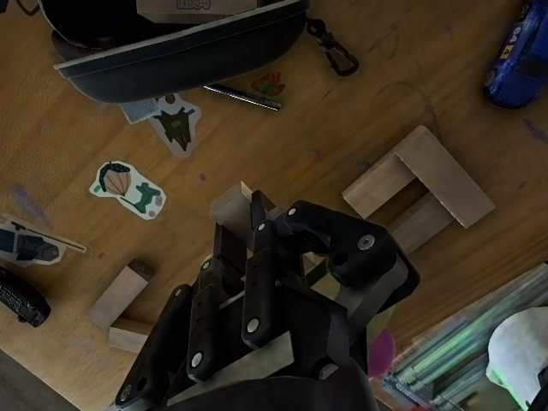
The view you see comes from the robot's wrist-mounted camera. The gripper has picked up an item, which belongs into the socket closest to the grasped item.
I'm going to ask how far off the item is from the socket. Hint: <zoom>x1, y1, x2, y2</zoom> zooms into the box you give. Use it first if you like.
<zoom>200, 200, 360, 360</zoom>
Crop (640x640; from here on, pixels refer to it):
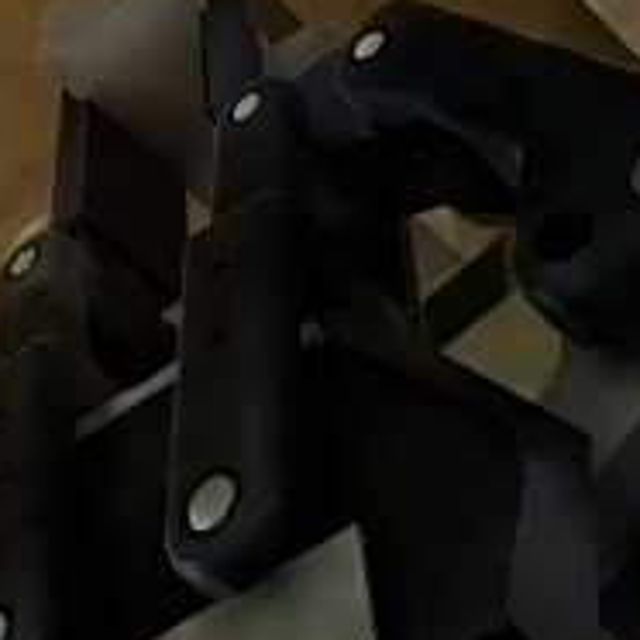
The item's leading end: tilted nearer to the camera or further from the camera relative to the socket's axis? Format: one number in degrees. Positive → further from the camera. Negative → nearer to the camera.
20
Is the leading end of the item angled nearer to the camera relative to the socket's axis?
No
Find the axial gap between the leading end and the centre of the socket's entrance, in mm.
11.0 mm
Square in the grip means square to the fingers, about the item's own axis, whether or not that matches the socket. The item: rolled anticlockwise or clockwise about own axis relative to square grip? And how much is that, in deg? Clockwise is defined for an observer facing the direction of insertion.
Clockwise, 2 deg
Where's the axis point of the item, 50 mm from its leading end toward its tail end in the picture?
[214, 95]
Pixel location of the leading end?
[399, 266]
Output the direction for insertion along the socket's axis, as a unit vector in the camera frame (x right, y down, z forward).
[0.72, 0.67, 0.17]
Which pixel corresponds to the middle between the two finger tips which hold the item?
[191, 61]
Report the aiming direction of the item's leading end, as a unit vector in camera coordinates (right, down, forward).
[0.61, 0.62, 0.50]
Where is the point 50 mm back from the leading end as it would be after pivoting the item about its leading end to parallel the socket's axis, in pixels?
[186, 74]
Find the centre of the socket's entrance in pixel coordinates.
[443, 315]
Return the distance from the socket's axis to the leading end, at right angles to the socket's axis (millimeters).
2.6 mm
